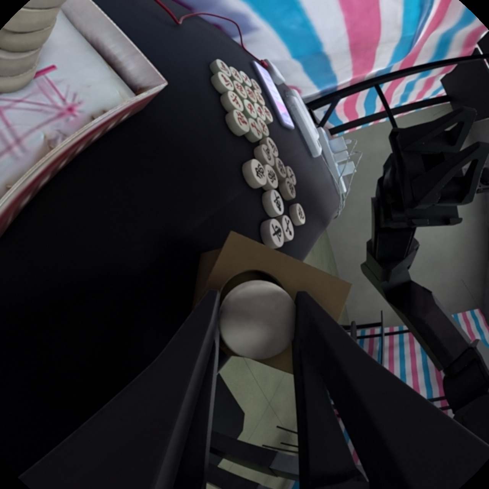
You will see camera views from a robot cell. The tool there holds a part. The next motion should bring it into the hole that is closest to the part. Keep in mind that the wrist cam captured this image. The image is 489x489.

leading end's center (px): (256, 315)
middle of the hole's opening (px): (252, 304)
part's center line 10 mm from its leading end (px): (258, 323)
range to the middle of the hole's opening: 8.7 cm
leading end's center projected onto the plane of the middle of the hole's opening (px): (256, 314)

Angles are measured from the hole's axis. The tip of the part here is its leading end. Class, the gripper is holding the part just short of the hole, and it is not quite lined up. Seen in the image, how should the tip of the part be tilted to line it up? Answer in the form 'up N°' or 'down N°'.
down 8°

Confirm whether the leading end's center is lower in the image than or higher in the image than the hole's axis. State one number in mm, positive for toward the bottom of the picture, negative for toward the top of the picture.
4

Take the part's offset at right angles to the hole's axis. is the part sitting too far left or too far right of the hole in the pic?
too far right

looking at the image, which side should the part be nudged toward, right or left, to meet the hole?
left
